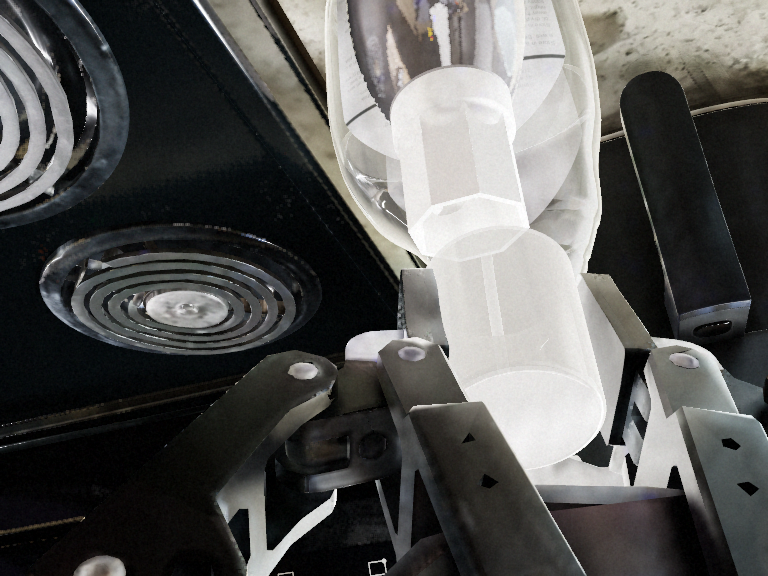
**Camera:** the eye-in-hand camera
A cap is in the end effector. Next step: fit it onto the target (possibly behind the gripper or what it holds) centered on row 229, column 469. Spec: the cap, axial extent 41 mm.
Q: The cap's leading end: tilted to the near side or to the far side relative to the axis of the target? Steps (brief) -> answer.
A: If it were straight, the cap would be seen about 62° from end-on
It's seen about 42° from end-on
Its rear end leans 62 - 42 = 20° to the near side, so its leading end points to the far side
So: Far side
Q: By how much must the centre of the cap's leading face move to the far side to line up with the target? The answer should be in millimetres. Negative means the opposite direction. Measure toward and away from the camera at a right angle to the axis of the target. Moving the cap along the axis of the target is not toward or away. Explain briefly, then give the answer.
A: Leading end at (496, 286), target at (469, 229)
Gap along the axis ≈ 15.6 mm
Pushed straight on, it lands at (486, 231)
Its miss has a component of 4.7 px to the far side
Scale that way ≈ 2.18 px/mm
Offset = 4.7 / 2.18 = 2.2 mm
So: -2.2
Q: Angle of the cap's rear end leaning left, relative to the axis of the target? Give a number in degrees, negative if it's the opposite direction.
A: 0
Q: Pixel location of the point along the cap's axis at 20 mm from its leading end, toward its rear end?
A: (507, 346)
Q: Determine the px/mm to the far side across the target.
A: 2.2
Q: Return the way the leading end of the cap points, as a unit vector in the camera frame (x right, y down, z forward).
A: [-0.01, -0.66, 0.75]
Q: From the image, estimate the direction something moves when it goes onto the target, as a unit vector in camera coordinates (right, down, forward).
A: [-0.08, -0.87, 0.48]
